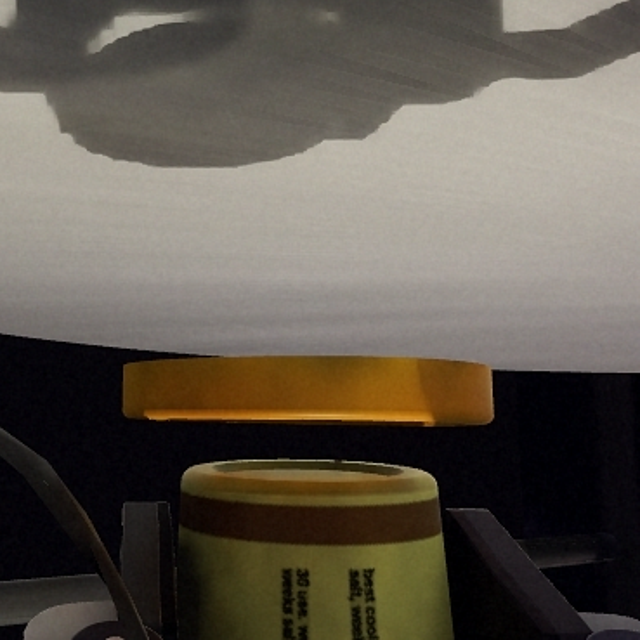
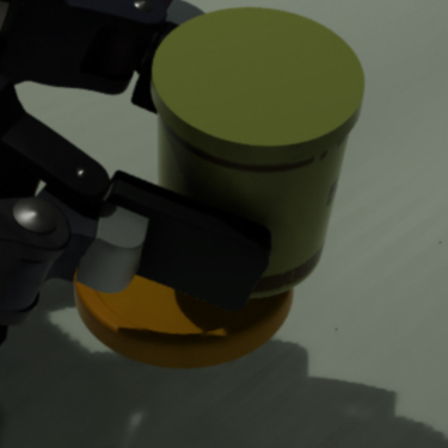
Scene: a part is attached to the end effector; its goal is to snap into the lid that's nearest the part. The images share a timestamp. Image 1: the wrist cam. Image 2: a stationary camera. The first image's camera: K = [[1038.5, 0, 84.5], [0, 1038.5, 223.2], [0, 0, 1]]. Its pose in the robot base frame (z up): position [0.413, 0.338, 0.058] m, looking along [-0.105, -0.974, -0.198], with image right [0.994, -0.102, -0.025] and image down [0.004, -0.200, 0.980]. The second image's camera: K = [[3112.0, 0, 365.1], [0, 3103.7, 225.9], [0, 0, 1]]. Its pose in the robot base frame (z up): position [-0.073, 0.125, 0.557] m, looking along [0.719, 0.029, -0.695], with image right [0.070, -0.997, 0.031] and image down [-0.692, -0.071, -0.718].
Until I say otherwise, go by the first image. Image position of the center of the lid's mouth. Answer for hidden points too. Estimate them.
[301, 420]

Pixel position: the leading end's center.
[305, 468]

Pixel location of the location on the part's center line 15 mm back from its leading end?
[309, 571]

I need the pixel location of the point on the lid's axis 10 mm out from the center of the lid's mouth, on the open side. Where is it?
[303, 494]

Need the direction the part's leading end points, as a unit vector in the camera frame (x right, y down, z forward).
[0.00, -0.99, 0.14]

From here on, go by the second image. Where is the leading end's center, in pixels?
[240, 244]

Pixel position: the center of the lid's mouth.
[183, 266]

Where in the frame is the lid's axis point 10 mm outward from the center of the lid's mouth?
[183, 235]

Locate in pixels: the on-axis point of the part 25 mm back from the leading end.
[248, 162]

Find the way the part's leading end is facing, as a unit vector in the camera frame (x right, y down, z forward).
[-0.10, 0.73, 0.68]

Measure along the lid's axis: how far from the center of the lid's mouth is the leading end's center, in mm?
6.9 mm

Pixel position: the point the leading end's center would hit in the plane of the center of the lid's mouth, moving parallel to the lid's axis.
[240, 265]

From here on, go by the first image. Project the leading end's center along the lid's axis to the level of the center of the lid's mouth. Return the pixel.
[304, 422]

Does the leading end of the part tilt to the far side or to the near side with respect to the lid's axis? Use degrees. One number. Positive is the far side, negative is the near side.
-4

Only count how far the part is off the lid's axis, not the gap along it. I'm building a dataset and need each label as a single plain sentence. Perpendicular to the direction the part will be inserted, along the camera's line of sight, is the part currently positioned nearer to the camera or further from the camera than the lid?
It is positioned further from the camera.

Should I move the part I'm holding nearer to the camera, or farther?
I should move it nearer.
